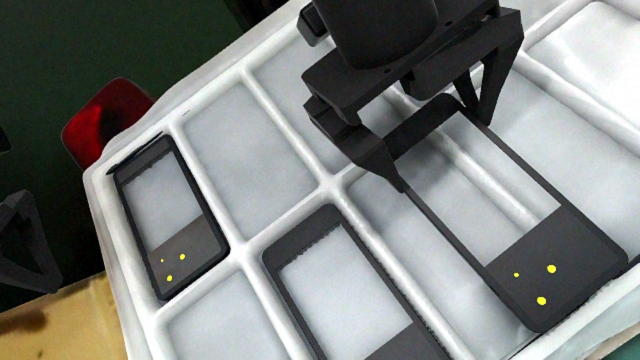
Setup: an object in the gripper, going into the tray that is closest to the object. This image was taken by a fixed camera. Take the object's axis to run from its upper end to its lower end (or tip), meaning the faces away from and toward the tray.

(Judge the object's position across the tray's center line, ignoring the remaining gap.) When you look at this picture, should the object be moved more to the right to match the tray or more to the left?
left
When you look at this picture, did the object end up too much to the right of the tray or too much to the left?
right
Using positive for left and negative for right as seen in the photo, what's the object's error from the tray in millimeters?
-23.0 mm
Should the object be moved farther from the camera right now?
No
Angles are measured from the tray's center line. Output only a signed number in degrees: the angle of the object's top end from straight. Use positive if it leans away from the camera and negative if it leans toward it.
-5
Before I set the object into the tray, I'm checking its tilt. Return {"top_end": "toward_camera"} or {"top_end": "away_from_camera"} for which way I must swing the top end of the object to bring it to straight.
{"top_end": "away_from_camera"}
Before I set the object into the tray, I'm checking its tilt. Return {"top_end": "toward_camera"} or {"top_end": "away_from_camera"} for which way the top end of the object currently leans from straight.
{"top_end": "toward_camera"}
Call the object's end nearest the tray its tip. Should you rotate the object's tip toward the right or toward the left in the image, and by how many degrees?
Toward the right, 5°
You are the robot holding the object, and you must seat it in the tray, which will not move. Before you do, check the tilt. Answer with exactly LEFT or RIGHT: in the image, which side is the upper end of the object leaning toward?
RIGHT
